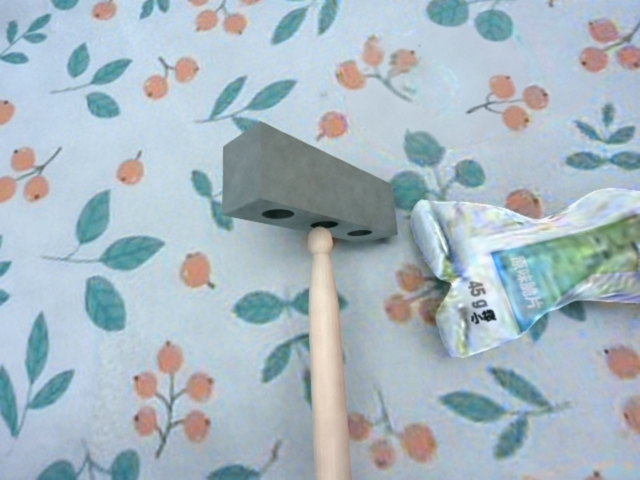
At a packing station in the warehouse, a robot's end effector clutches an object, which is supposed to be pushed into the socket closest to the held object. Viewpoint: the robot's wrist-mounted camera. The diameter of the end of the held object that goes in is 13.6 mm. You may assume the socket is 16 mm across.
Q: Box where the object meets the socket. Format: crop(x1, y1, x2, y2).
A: crop(250, 210, 370, 330)
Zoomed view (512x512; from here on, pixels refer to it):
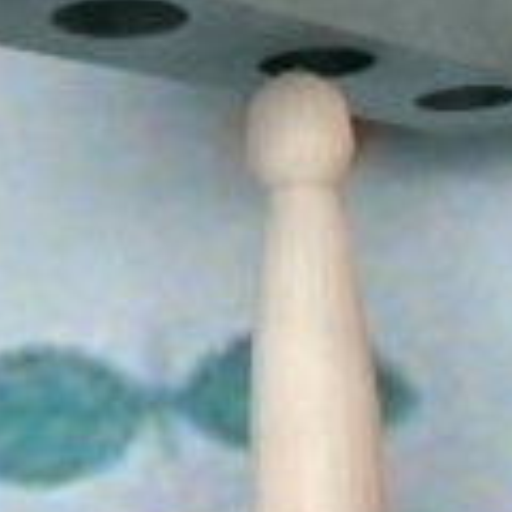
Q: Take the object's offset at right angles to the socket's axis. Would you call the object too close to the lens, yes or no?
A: Yes
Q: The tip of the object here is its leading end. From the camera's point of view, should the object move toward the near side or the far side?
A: Toward the far side.
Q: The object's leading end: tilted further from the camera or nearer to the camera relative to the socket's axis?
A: Further
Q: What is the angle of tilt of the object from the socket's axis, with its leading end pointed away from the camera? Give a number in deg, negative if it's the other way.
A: 5.5
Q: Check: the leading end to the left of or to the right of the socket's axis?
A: Left
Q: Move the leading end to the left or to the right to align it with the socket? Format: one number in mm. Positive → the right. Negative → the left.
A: 3.0
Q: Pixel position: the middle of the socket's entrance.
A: [317, 64]
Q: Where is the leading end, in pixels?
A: [295, 73]
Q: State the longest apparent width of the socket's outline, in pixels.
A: 120
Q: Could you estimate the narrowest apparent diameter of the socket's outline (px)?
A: 31
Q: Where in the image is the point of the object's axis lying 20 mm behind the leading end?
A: [303, 224]
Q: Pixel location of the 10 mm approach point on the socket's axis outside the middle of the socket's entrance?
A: [321, 137]
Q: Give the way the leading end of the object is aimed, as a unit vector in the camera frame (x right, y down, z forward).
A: [-0.05, -0.95, 0.30]
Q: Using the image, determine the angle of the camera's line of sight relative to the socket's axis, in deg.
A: 75.2
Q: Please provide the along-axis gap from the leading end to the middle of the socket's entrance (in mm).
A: 2.8
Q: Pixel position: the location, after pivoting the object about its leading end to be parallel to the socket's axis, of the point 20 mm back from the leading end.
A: [303, 227]
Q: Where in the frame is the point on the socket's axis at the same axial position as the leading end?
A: [318, 84]
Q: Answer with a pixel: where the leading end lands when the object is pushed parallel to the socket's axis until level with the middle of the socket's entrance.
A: [293, 52]
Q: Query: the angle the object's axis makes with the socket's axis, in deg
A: 5.5
